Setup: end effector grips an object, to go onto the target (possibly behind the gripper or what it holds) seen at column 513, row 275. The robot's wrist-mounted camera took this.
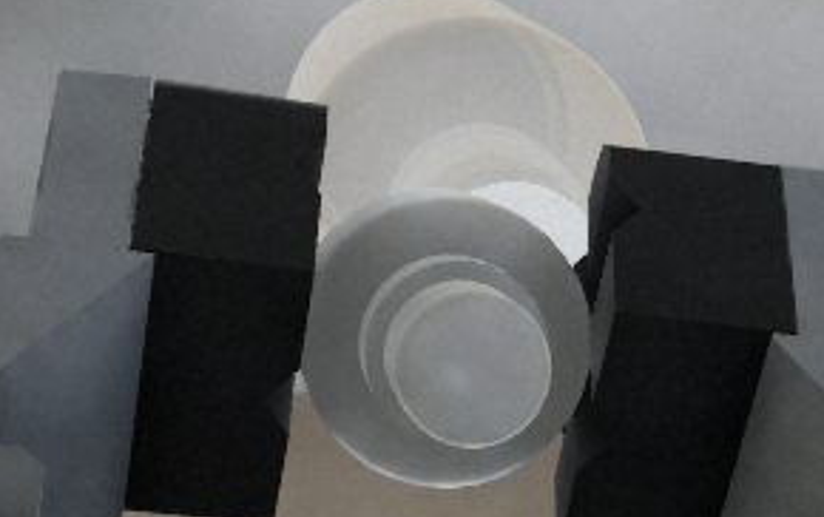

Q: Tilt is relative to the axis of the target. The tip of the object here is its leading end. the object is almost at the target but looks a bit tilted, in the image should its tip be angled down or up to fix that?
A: its tip should be angled up.

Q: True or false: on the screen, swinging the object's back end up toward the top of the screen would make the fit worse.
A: True

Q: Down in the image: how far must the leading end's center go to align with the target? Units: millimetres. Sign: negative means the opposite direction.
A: -2
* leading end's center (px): x=429, y=324
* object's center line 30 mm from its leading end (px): x=474, y=370
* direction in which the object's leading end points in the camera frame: [-0.10, -0.07, 0.99]

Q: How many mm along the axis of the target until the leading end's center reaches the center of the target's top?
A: Unclear from nearly end-on: about 0 to 17 mm. A look from the side would settle it.
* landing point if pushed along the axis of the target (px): x=427, y=318
